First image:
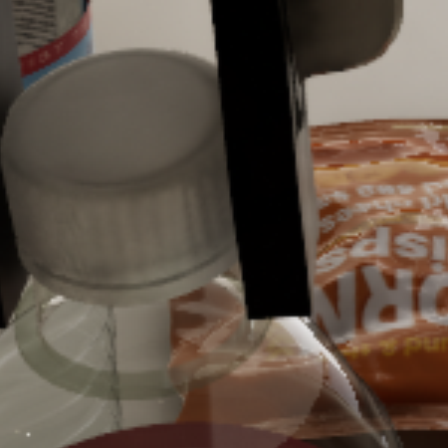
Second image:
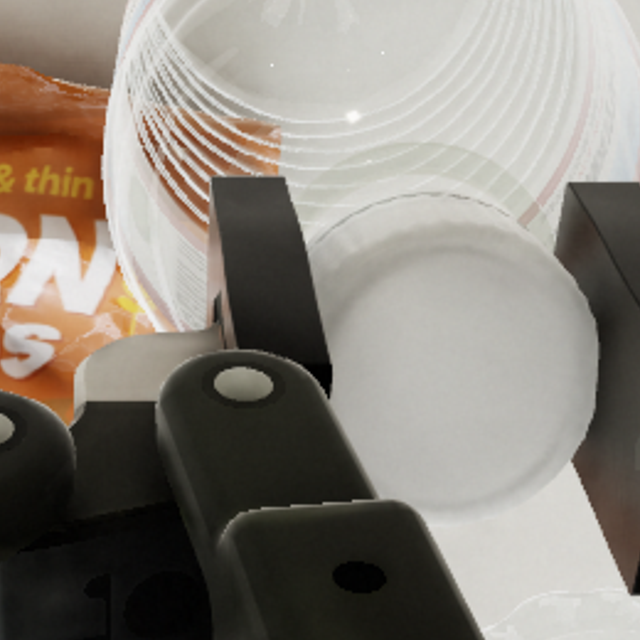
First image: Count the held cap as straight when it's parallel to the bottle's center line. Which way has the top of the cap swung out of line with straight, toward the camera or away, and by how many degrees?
Toward the camera, 8°
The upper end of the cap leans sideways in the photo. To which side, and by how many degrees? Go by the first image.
Left, 4°
